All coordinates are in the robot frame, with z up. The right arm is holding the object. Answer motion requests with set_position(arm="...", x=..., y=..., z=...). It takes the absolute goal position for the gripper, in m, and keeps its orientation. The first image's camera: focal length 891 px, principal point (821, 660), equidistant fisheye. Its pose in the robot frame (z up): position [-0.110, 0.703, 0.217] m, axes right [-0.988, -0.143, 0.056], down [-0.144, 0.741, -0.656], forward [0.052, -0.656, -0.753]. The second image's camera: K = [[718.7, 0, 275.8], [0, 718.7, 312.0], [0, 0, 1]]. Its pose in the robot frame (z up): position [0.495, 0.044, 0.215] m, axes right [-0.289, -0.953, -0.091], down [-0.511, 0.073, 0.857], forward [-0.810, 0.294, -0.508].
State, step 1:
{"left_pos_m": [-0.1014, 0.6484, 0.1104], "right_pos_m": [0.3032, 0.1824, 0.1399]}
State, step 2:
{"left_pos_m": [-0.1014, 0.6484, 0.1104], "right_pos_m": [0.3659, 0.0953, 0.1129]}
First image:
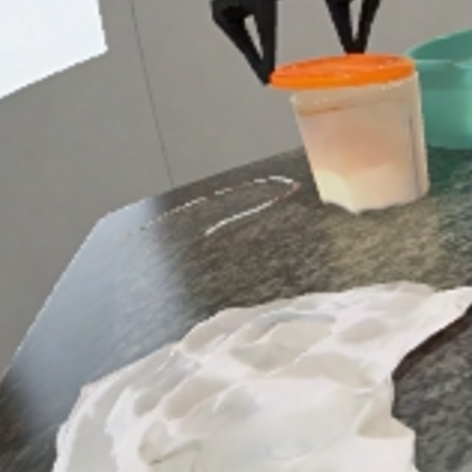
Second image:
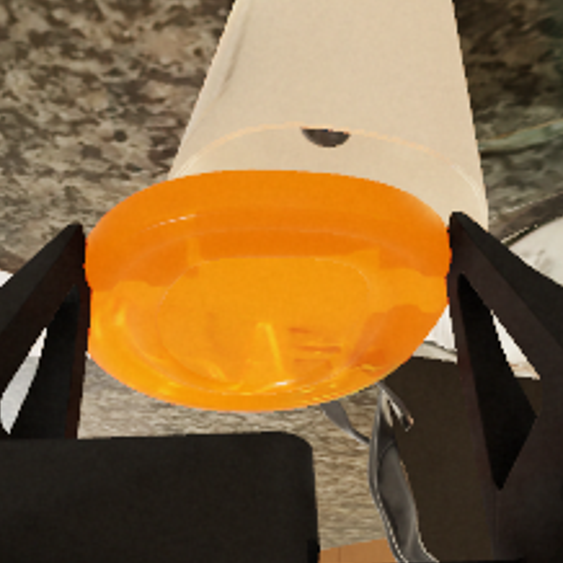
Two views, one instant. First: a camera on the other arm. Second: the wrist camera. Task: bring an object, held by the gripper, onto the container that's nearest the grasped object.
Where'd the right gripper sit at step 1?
[0.3032, 0.1824, 0.1399]
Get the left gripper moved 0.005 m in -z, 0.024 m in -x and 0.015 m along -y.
set_position(arm="left", x=-0.1254, y=0.6334, z=0.1054)
